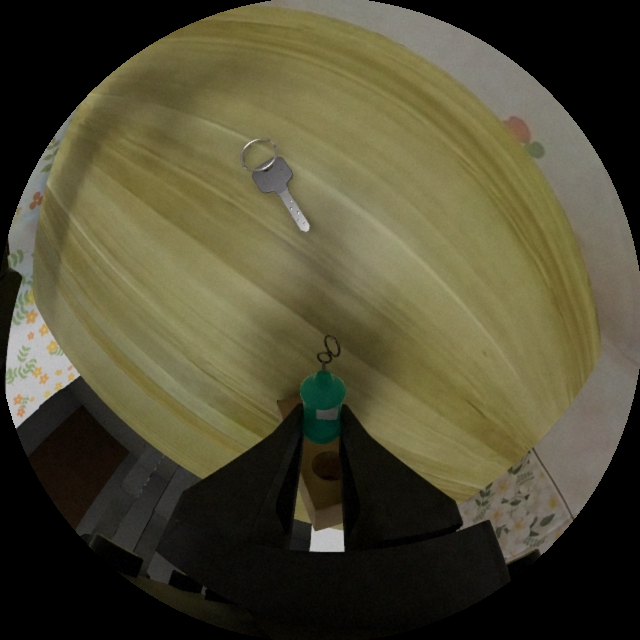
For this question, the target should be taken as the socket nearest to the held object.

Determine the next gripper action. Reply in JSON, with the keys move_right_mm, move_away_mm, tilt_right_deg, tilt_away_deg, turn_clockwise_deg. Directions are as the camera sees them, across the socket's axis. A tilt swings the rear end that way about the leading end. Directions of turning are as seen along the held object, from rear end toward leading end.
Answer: {"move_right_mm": 6.6, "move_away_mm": 0.8, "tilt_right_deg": 0, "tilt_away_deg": 15, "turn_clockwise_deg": 0}

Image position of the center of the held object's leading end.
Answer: (321, 427)

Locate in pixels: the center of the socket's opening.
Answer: (331, 465)

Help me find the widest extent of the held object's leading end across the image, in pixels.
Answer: 39 px

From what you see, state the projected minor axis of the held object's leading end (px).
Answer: 33 px

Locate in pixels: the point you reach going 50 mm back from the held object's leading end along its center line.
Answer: (324, 352)

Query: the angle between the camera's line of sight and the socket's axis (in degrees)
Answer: 34.1°

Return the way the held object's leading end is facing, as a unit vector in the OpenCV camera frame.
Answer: [-0.01, 0.83, 0.55]

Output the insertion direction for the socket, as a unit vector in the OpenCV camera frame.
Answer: [-0.03, 0.95, 0.32]

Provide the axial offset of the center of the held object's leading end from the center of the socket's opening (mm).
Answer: 34.8 mm

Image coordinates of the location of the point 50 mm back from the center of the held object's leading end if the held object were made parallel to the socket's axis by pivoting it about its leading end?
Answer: (325, 333)

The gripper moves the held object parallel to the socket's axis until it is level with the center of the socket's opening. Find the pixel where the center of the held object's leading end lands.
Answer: (319, 465)

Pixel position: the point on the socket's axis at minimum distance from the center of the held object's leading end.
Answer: (335, 427)
